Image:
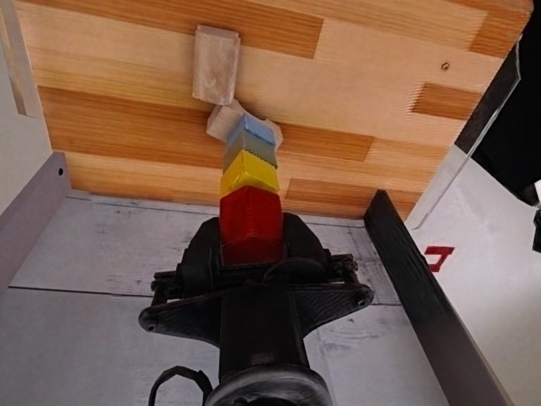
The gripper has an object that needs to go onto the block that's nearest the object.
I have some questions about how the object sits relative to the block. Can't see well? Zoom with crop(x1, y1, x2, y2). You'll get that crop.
crop(190, 140, 330, 280)
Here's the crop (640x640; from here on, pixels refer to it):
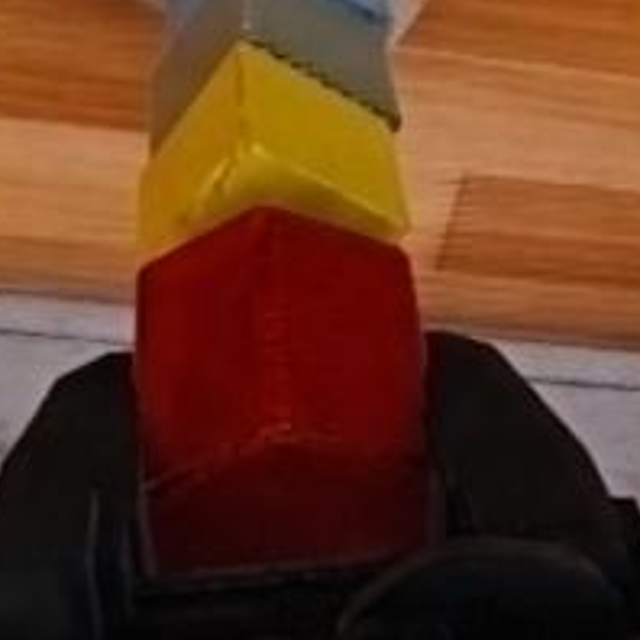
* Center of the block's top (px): [273, 260]
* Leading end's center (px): [277, 314]
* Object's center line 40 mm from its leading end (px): [294, 542]
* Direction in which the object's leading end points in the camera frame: [-0.10, -0.68, 0.72]
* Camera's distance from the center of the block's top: 21.1 cm
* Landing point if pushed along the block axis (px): [275, 292]
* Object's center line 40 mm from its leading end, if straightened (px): [295, 524]

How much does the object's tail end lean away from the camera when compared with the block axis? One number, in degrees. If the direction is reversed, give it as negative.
5

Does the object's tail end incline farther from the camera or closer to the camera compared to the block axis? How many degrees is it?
Farther, 5°

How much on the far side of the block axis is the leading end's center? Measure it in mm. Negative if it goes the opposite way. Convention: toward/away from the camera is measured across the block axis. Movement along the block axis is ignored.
5.9

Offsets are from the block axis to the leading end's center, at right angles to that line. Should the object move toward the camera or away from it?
toward
